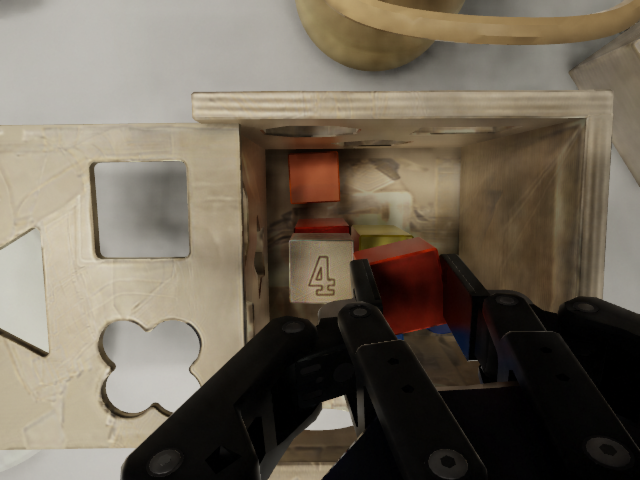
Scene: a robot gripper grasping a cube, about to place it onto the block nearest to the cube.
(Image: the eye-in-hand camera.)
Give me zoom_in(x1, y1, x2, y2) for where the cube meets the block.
zoom_in(320, 180, 480, 340)
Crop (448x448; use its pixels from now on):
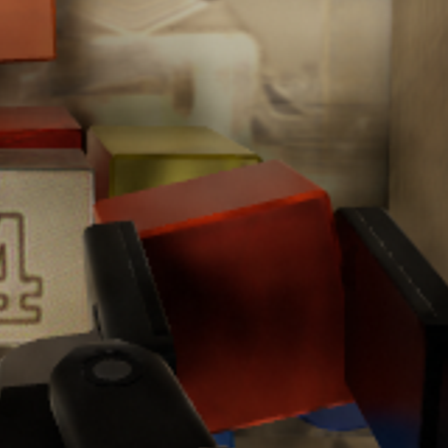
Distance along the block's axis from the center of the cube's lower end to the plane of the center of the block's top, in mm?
Hard to tell from nearly end-on: roughly 30 to 55 mm. A side view would help.
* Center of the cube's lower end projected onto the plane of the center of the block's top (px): (166, 222)
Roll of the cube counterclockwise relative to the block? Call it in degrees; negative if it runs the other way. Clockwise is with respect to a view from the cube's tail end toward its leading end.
+14
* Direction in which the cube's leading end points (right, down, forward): [-0.01, -0.16, 0.99]
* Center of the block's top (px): (185, 230)
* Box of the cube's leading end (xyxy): [90, 156, 318, 382]
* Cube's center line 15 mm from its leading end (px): (223, 297)
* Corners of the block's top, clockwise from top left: (109, 152), (265, 154), (259, 307), (106, 305)
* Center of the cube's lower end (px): (205, 271)
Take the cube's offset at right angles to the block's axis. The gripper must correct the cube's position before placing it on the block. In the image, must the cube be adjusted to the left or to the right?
To the right
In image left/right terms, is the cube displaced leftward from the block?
Yes
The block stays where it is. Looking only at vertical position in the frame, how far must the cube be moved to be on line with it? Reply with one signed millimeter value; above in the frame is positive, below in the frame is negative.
-2 mm
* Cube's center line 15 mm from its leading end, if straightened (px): (223, 293)
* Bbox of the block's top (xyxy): [106, 152, 265, 307]
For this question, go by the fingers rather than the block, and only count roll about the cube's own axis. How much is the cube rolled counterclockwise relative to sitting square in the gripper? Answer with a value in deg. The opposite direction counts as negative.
+10
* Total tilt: 2 degrees
